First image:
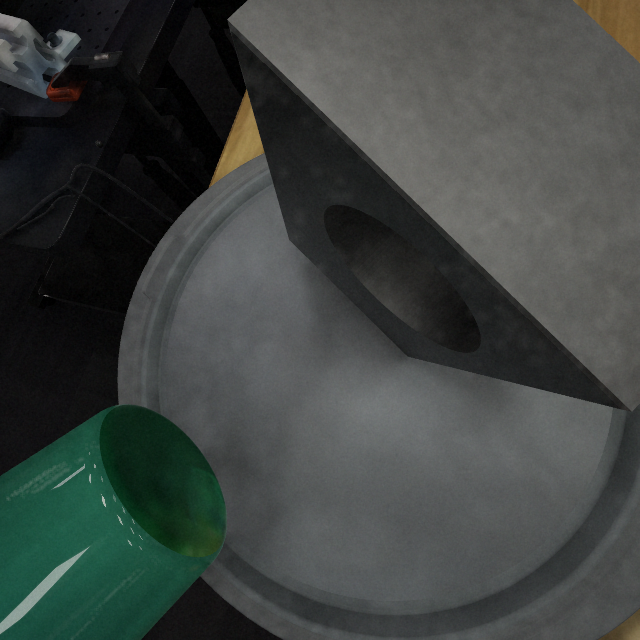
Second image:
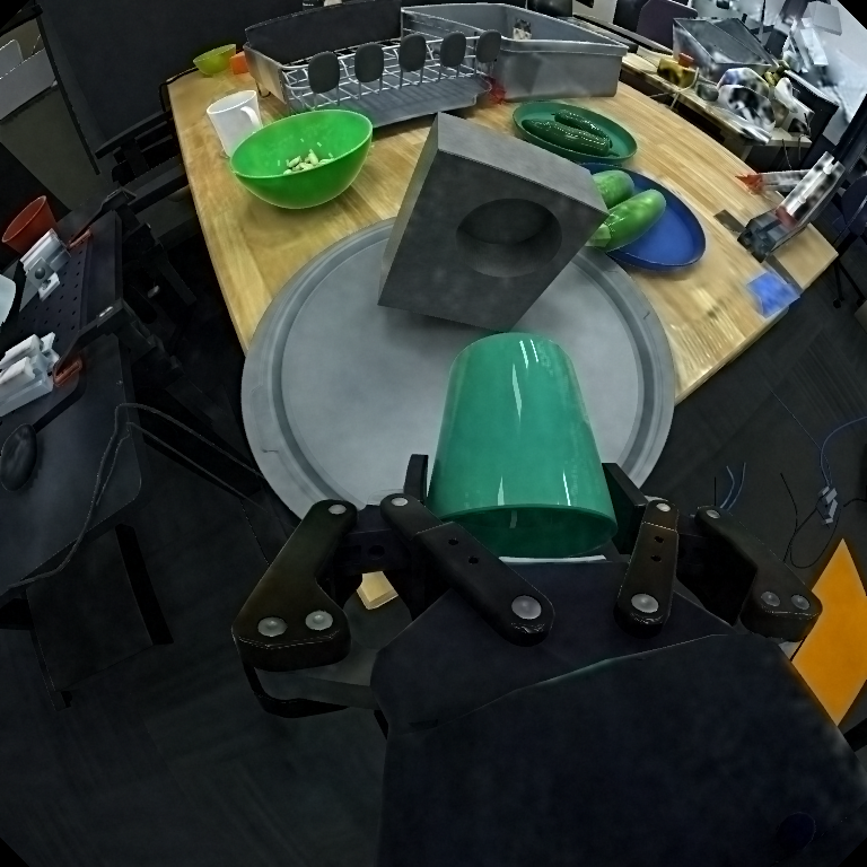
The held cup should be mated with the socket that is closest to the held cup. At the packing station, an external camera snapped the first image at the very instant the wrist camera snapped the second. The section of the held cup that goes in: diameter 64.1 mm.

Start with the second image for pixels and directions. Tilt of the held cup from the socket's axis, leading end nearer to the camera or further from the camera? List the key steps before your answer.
If it were straight, the held cup would be seen about 60° from end-on
It's seen about 51° from end-on
Its tail end leans 60 - 51 = 9° nearer to the camera, so its leading end points further from the camera
Final answer: Further
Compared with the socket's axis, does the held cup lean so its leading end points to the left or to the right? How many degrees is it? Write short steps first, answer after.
Leading end at [512, 370]
50 mm back along its center line: [516, 466]
If it were straight, that would be at [521, 472]
The difference has a component of 3.8 px to the left
At about 2.38 px/mm, that's 3.8 / 2.38 = 1.6 mm
Its tail end leans asin(1.6 / 50) = 2° that way, so its leading end points to the right
Final answer: Right, 2°
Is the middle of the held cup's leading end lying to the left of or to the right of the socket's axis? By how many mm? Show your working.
Leading end at [512, 370], socket at [509, 241]
Gap along the axis ≈ 94.1 mm
Pushed straight in, it lands at [496, 238]
Its miss has a component of 12.0 px to the left
Scale that way ≈ 1.64 px/mm
Offset = 12.0 / 1.64 = 7.3 mm
Final answer: Left, 7.3 mm
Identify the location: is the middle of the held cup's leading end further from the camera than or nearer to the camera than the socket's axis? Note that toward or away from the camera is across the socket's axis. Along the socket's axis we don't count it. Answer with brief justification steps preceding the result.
The second image: leading end at [512, 370], socket at [509, 241]
The first image: leading end at [175, 469], socket at [392, 283]
Let g be the gap along the axis, d the offset away from the second image's camera, and s the offset to the right in the second image
s ≈ -7.3 mm
In the second image it looks 59.9 mm out along the axis: 0.67 g + 0.75 d + 0.02 s = 59.9
In the first image it looks 90.3 mm out along the axis: 0.96 g + 0.25 d - 0.14 s = 90.3
Solving: g = 94.0 mm, d = -3.9 mm
Final answer: Nearer
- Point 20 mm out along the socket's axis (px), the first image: [351, 326]
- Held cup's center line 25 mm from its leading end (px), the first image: [109, 523]
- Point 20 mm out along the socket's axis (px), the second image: [512, 263]
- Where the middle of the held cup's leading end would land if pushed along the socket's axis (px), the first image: [375, 267]
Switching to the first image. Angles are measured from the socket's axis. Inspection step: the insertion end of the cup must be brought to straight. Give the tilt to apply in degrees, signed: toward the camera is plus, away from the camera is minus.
6°
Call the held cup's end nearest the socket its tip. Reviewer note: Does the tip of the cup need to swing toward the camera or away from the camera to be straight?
The tip needs to swing 6° toward the camera.
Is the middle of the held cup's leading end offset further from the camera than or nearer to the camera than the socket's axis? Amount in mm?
Further, 0.7 mm
